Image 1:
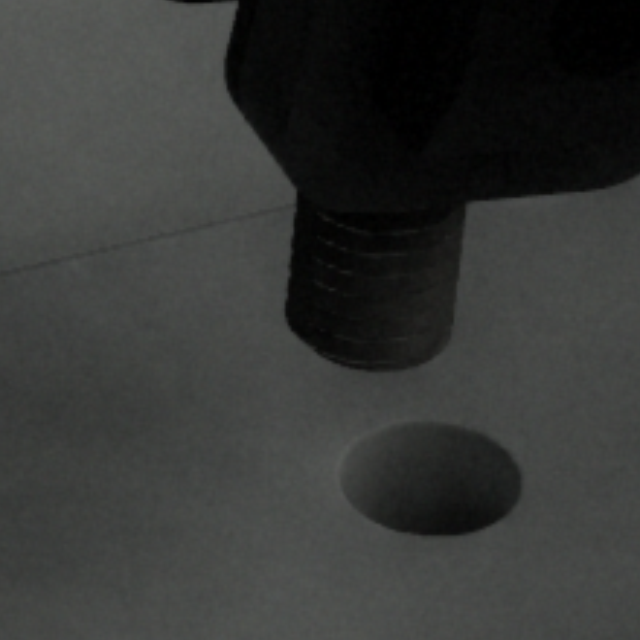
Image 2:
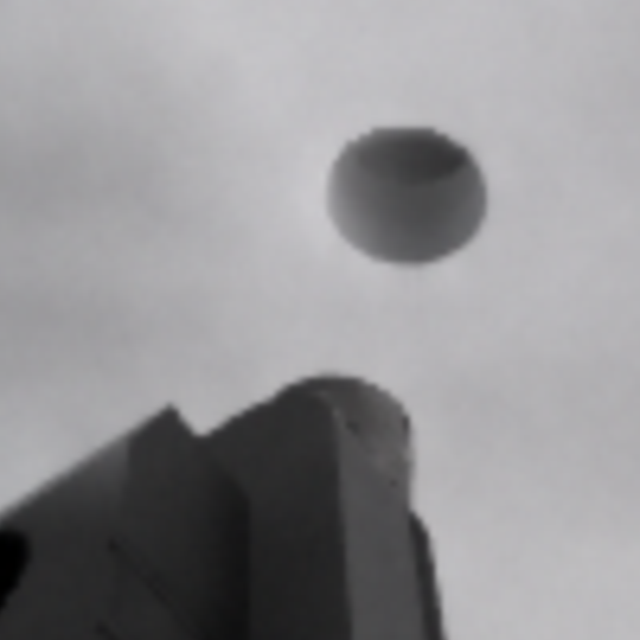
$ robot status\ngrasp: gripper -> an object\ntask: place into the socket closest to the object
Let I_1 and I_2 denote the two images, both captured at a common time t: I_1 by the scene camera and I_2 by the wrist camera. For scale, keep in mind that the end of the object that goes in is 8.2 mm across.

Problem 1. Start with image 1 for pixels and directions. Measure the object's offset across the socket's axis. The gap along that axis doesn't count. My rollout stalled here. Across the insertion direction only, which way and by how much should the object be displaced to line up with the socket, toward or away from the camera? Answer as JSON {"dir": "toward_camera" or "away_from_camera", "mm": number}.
{"dir": "away_from_camera", "mm": 5.8}
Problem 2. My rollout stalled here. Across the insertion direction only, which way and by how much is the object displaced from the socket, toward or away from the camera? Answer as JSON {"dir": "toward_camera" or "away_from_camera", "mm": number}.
{"dir": "toward_camera", "mm": 5.8}
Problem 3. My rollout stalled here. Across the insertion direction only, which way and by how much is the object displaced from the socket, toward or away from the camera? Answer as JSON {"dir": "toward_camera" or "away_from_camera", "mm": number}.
{"dir": "toward_camera", "mm": 5.8}
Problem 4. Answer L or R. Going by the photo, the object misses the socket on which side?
L
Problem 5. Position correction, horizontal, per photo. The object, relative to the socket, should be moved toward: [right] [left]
Right
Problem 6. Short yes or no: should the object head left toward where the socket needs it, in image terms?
No
